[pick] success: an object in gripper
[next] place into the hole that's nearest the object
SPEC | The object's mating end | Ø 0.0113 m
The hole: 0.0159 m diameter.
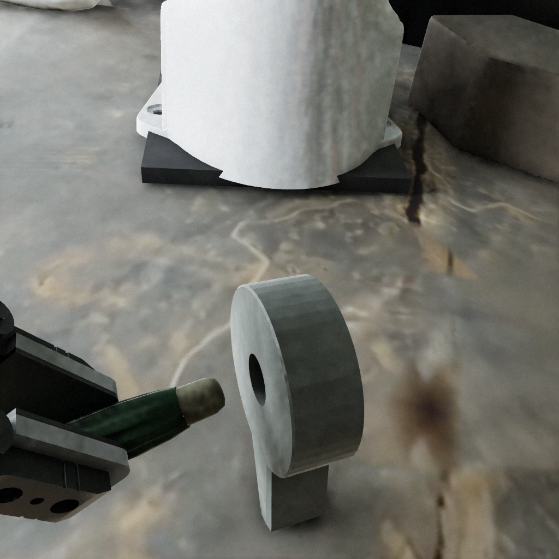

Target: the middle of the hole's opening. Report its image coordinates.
[256, 379]

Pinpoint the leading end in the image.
[222, 390]

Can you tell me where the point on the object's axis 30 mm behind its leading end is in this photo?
[124, 430]

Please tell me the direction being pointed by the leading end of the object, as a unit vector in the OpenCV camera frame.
[0.93, -0.35, 0.14]

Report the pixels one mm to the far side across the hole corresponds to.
0.8

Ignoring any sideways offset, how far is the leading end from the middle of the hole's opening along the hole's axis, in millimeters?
10 mm

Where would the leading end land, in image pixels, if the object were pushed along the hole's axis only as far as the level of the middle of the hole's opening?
[256, 382]

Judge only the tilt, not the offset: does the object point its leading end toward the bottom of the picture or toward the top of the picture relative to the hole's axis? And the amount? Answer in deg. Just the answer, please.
Up, 8.8 deg

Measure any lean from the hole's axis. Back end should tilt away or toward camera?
toward

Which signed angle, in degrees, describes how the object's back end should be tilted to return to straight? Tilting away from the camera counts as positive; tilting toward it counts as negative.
-11.9°
